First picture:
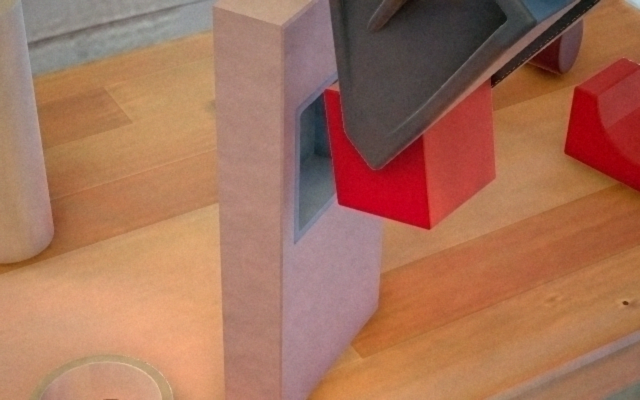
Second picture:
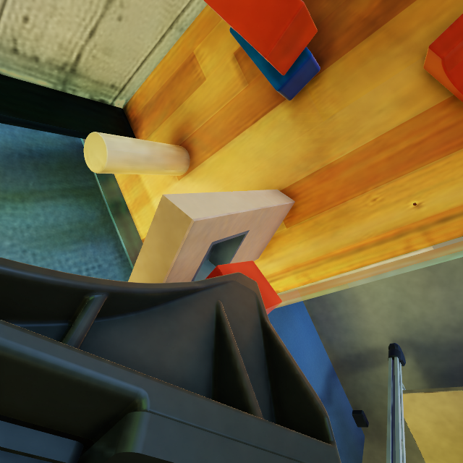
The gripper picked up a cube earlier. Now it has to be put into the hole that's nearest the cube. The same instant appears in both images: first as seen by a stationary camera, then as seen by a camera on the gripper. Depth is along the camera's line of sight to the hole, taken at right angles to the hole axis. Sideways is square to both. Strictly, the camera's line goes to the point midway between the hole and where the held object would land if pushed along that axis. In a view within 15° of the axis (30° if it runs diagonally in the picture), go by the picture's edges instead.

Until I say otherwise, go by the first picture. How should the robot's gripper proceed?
Swing the cube's rear end 3° down in the image and 15° away from the camera, pivoting on its leading end. Turn it 2° counterclockwise, as seen from its rear end. Shift the cube 6.7 mm down in the image and 6.9 mm away from the camera. Then push it straight in.
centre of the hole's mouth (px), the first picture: [331, 142]
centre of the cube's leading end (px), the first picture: [365, 125]
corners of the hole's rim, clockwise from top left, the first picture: [300, 113], [365, 52], [359, 167], [298, 232]
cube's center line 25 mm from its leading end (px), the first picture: [450, 145]
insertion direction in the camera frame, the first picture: [-0.87, -0.31, 0.38]
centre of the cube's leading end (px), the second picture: [221, 278]
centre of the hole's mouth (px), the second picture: [218, 260]
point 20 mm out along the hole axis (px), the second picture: [244, 283]
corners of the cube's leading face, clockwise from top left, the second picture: [216, 264], [252, 259], [224, 289], [186, 299]
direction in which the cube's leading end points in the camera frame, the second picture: [-0.54, -0.73, 0.42]
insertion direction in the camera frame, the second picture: [-0.74, -0.59, 0.34]
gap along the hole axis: 10.0 mm
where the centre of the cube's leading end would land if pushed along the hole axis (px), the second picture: [208, 267]
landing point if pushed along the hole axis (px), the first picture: [330, 113]

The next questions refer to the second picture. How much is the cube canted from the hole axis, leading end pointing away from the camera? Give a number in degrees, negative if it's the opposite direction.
4

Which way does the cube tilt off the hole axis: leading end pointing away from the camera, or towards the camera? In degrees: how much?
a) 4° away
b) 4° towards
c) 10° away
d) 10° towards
a

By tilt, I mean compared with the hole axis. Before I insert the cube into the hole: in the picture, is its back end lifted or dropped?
Dropped

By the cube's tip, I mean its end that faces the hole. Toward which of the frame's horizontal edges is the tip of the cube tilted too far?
Toward the top edge
